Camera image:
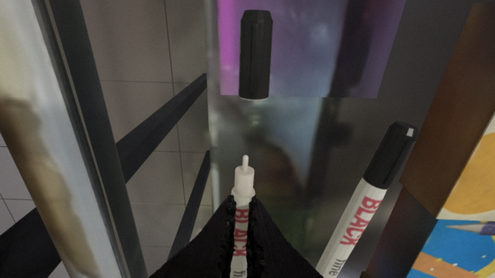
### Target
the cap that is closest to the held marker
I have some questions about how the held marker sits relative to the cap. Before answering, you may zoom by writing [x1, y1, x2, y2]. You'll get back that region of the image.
[120, 40, 310, 230]
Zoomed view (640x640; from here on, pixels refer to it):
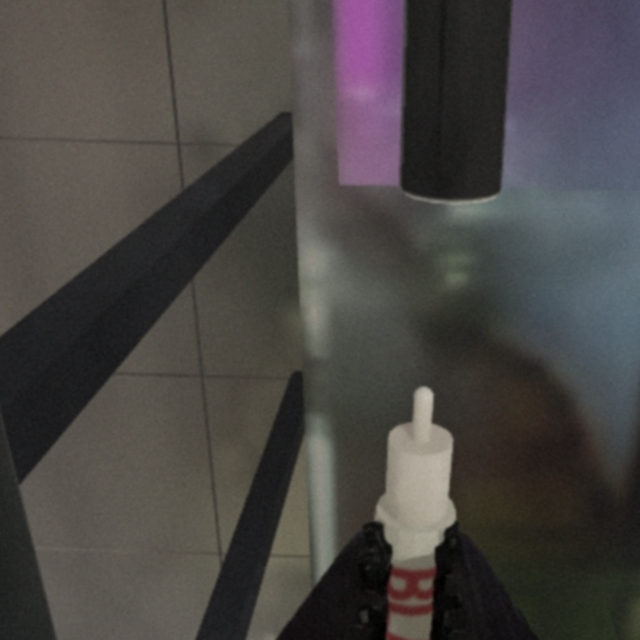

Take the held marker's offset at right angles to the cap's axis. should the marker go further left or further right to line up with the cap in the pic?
further right

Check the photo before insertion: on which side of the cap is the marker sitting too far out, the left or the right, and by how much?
The left, 2.0 mm

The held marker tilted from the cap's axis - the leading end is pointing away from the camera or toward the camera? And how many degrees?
Away, 2 degrees

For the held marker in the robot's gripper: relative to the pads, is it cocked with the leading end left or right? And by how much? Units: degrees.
0 degrees

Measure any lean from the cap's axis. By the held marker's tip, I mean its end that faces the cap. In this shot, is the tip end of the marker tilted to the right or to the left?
It's tilted to the right.

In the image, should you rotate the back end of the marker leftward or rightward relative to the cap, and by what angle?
Rightward, 2°

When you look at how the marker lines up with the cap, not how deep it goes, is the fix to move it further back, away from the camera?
Yes

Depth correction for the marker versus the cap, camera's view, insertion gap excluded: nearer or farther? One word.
farther
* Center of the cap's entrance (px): (450, 191)
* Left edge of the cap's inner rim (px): (407, 189)
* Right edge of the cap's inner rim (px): (493, 192)
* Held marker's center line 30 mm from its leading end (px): (410, 596)
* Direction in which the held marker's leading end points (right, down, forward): [0.06, -0.92, -0.39]
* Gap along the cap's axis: 21.9 mm
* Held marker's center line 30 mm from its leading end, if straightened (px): (417, 591)
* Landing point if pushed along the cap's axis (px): (430, 195)
